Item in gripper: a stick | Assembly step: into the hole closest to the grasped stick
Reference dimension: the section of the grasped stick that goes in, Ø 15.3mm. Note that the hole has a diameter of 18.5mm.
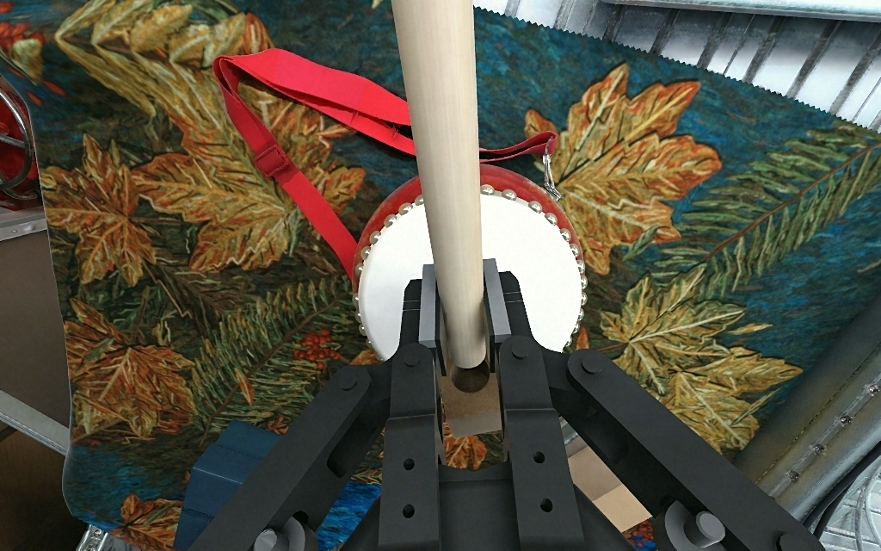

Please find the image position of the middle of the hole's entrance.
(469, 372)

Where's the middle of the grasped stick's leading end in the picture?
(467, 354)

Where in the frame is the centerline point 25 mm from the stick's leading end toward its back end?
(463, 312)

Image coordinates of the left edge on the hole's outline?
(450, 375)

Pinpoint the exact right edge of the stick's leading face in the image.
(485, 352)

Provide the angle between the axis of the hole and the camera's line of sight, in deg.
19.3 degrees

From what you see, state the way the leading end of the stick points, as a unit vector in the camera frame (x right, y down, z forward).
[0.11, 0.75, 0.65]

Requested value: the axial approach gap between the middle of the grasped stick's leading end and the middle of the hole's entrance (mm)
24.6 mm

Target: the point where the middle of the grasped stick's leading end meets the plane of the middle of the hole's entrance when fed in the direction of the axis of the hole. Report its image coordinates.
(470, 374)

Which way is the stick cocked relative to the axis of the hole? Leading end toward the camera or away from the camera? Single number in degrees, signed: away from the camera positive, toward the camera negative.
-14.5

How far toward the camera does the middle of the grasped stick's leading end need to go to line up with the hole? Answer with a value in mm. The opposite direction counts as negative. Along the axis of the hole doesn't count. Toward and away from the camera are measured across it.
-0.8

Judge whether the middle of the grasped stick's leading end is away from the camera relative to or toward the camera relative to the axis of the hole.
Toward

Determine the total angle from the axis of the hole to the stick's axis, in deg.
14.6 degrees
